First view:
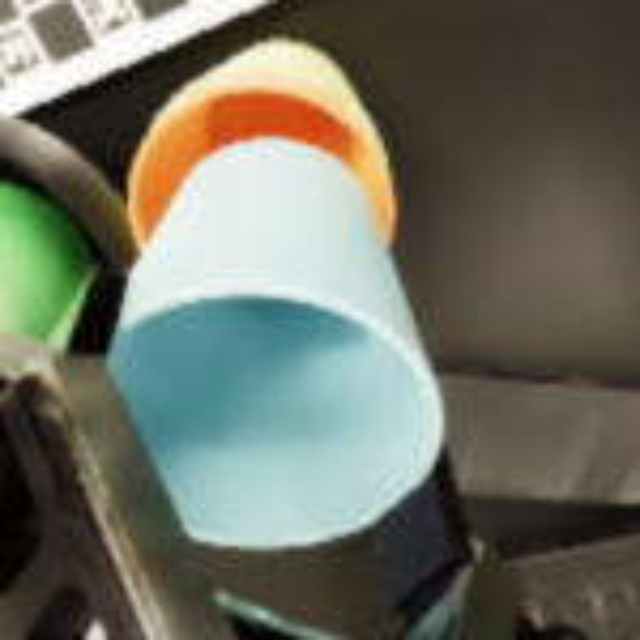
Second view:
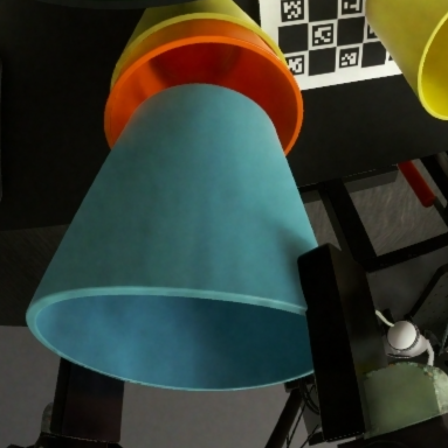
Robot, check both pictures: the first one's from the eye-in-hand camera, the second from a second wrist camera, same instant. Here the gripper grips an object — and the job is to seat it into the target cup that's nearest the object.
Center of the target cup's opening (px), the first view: (261, 215)
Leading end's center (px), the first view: (275, 227)
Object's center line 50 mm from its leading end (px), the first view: (265, 340)
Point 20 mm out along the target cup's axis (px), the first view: (254, 245)
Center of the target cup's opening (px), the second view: (205, 128)
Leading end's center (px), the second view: (200, 146)
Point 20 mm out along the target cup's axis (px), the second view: (211, 165)
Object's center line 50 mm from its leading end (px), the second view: (192, 259)
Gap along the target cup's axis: 5.5 mm
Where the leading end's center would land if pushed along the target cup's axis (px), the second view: (199, 137)
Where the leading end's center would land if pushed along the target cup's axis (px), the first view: (276, 219)
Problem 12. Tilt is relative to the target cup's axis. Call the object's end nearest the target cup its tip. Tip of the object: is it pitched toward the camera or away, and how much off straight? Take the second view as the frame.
Away, 2°
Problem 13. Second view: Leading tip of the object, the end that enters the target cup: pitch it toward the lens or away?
Toward the lens
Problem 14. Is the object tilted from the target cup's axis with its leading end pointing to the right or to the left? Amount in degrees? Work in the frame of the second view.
Right, 8°
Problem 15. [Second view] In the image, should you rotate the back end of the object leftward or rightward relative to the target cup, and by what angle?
Rightward, 8°
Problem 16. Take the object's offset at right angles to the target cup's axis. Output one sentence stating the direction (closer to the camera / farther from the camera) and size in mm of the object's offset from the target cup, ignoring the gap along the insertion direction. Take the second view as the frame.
The object is 3.6 mm farther from the camera.
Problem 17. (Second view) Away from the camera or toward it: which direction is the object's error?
Away from the camera.
